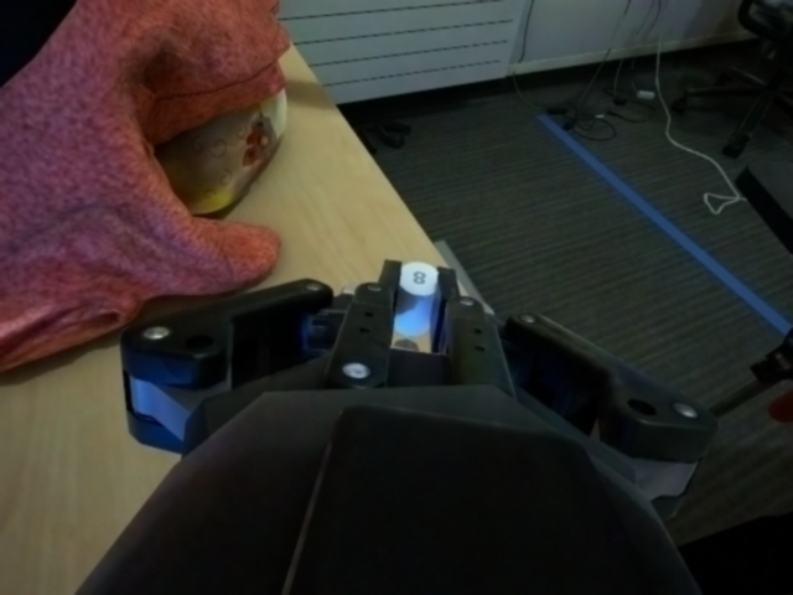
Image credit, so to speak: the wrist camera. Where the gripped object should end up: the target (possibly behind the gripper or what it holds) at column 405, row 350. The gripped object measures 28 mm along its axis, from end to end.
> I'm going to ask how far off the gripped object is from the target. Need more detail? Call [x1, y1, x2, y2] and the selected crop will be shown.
[340, 250, 480, 390]
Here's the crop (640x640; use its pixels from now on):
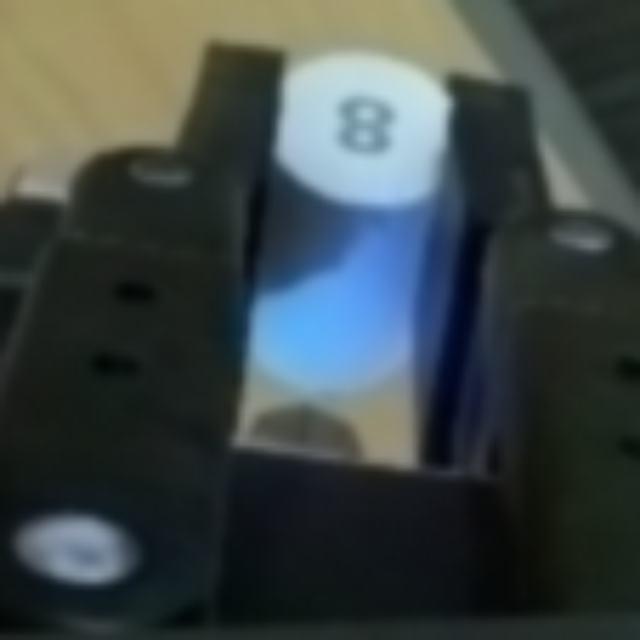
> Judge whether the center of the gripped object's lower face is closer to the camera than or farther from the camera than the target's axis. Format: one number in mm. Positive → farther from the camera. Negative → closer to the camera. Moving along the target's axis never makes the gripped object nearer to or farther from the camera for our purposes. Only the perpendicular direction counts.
3.0
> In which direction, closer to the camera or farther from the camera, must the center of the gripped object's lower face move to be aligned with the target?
Closer
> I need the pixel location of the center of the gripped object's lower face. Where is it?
(326, 312)
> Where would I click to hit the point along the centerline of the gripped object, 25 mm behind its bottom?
(361, 144)
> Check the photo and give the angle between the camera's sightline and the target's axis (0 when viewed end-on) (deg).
32.0°
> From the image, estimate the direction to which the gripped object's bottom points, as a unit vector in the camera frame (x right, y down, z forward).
[-0.09, 0.61, 0.79]
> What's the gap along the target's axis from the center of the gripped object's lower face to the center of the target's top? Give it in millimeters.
21.5 mm
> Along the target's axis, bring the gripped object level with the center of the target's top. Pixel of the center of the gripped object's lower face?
(304, 433)
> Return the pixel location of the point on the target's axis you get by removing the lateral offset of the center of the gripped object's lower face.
(324, 338)
